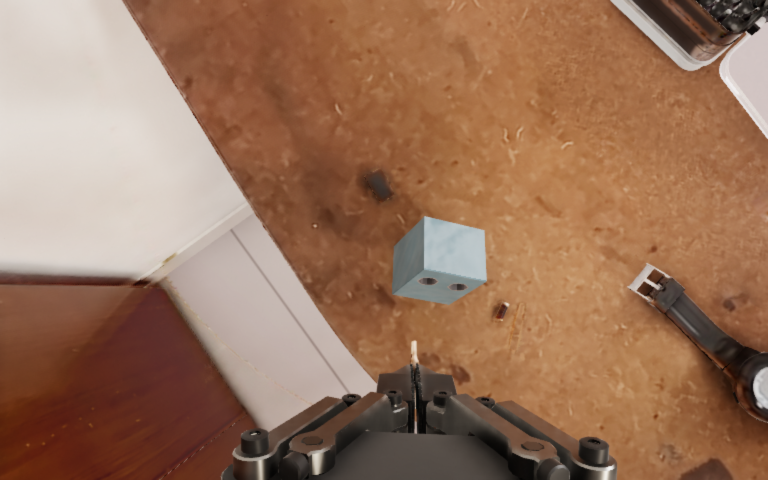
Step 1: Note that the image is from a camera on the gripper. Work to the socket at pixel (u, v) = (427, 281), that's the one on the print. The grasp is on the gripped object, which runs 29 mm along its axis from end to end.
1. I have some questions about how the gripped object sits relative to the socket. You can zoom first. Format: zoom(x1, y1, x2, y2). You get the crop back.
zoom(350, 230, 500, 380)
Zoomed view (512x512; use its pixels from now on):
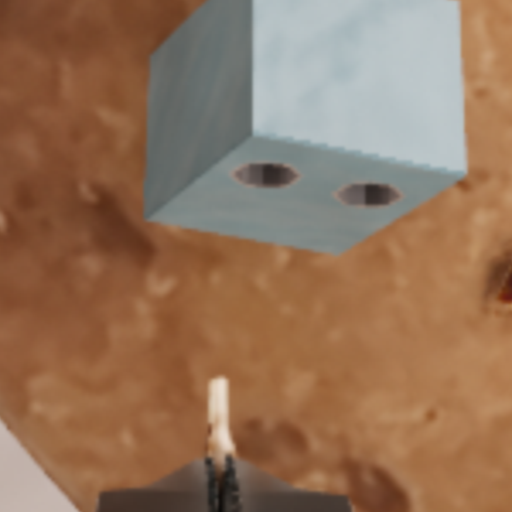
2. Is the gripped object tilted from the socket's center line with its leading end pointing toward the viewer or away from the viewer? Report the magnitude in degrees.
Toward, 2 degrees
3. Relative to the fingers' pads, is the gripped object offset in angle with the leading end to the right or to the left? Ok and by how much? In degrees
0 degrees
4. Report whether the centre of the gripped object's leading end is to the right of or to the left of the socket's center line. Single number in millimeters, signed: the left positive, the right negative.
+6.0
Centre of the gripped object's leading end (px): x=219, y=380
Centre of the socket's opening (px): x=265, y=175
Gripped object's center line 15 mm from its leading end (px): x=218, y=495
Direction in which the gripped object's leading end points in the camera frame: [0.03, -0.91, 0.42]
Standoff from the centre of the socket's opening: 30.0 mm
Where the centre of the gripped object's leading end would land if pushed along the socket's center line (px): x=222, y=168
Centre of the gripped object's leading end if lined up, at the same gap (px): x=264, y=385
